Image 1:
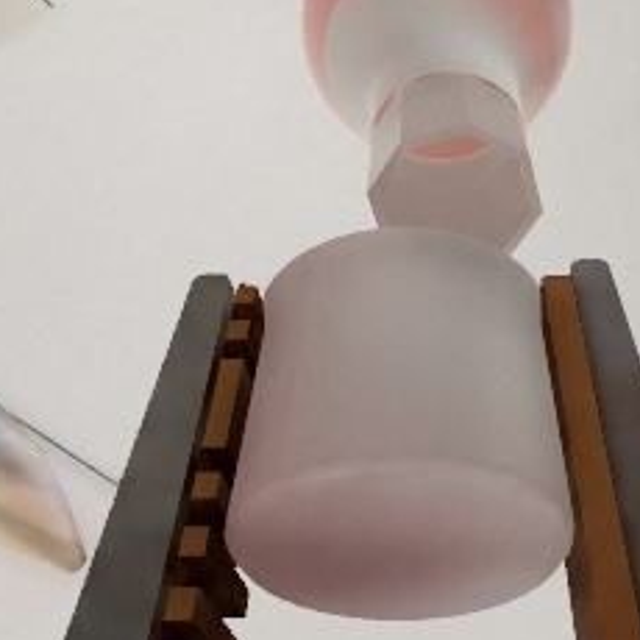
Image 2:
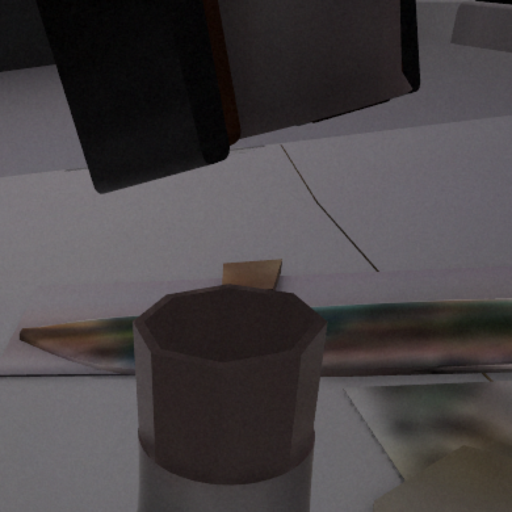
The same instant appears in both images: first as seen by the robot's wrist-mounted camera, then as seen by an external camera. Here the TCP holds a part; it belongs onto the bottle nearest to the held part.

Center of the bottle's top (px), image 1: (455, 202)
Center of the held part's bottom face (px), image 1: (404, 327)
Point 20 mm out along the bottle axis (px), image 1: (466, 300)
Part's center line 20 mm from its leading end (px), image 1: (401, 525)
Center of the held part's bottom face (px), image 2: (259, 125)
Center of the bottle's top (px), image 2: (226, 321)
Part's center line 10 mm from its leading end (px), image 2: (249, 30)
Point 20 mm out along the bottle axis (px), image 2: (232, 161)
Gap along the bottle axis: 22.2 mm
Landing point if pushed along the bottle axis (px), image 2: (249, 299)
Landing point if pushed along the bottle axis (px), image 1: (404, 214)

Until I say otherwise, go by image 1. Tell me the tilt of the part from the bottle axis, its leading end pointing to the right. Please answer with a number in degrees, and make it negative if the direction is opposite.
1.5

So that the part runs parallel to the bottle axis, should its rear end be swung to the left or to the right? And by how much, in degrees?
Right, 1.5 degrees

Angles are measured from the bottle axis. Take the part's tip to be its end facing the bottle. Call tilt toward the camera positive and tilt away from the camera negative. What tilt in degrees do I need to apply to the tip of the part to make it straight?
-12.2°

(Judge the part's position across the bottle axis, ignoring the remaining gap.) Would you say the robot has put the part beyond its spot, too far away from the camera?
Yes

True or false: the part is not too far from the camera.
False
